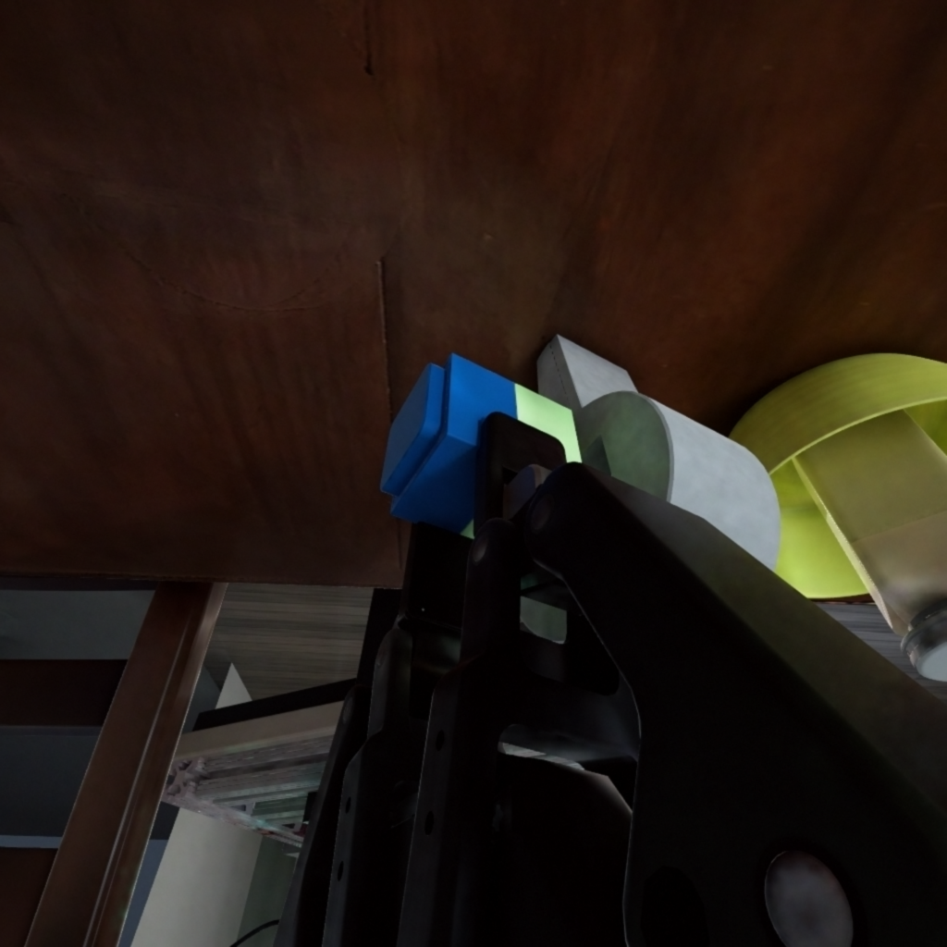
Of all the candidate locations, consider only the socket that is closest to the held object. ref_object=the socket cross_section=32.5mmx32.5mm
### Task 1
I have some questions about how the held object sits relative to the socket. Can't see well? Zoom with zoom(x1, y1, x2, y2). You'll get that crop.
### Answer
zoom(350, 250, 710, 610)
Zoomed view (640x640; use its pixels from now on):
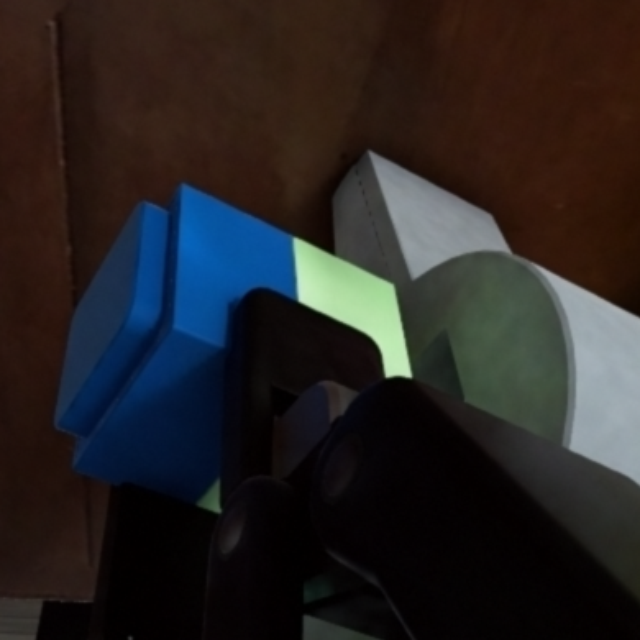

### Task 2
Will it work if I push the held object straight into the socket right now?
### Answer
No. Shift the held object 3.5 mm down in the image and 2.6 mm closer to the camera. Then push it straight in.

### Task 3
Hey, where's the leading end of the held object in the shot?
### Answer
[345, 415]

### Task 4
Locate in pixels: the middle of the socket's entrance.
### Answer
[398, 460]

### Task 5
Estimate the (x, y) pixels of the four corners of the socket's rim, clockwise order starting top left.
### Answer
[445, 326], [486, 480], [351, 597], [333, 446]

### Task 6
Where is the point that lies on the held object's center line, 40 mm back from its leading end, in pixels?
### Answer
[116, 321]

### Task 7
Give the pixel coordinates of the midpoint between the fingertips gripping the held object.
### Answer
[240, 394]

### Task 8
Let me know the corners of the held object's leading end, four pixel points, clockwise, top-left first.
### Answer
[394, 283], [423, 431], [296, 549], [287, 403]

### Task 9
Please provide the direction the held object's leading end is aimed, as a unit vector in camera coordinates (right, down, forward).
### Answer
[0.87, 0.34, 0.35]

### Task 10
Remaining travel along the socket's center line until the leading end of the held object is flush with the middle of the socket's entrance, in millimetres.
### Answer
10.5 mm

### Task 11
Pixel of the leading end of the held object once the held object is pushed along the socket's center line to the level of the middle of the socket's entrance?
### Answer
[399, 437]
